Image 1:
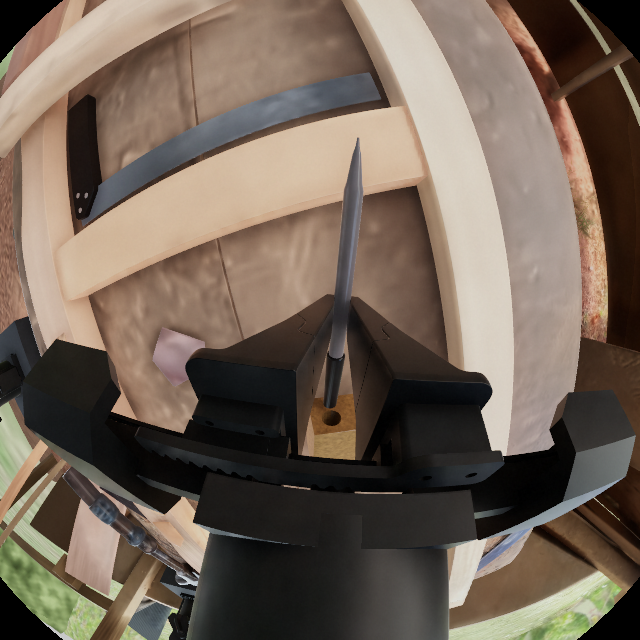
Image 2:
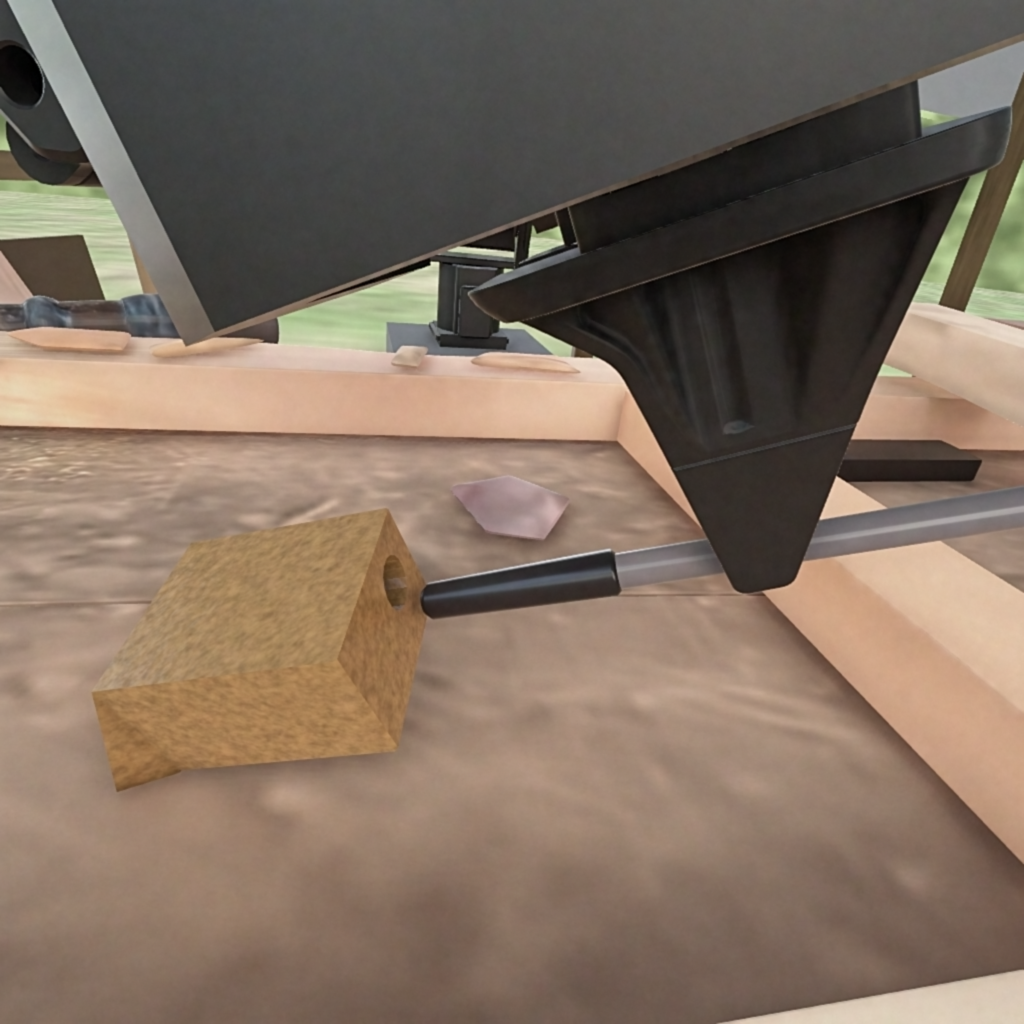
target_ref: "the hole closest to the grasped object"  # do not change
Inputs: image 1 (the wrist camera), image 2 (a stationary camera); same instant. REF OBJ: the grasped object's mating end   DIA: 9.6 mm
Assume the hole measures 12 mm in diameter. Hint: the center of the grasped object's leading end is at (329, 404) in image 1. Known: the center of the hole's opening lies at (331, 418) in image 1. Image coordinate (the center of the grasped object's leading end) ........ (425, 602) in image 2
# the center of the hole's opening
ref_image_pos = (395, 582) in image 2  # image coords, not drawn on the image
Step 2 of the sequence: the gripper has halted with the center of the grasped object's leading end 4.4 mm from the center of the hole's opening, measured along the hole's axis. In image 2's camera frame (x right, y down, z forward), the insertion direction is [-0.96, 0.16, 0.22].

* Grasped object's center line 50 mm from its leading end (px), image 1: (337, 343)
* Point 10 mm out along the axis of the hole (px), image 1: (332, 408)
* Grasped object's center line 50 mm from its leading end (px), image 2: (650, 566)
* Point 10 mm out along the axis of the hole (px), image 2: (438, 575)
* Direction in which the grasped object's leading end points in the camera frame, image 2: [-0.95, 0.18, 0.24]
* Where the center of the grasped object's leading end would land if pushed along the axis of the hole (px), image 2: (407, 604)
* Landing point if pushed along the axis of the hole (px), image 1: (329, 408)
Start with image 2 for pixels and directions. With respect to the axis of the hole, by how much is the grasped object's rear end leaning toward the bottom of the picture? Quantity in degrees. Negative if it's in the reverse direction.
-1
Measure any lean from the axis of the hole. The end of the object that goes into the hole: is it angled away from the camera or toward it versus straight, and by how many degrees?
Away from the camera, 2°
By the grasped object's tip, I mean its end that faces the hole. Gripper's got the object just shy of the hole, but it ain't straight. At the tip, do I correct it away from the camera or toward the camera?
Toward
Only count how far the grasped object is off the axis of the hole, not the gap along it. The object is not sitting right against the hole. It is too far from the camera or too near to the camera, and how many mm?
Too far from the camera, by 5 mm.
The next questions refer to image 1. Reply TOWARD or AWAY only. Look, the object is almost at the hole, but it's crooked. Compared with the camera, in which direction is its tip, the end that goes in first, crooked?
AWAY
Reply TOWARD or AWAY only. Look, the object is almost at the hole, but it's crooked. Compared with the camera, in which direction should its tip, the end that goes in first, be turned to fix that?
TOWARD
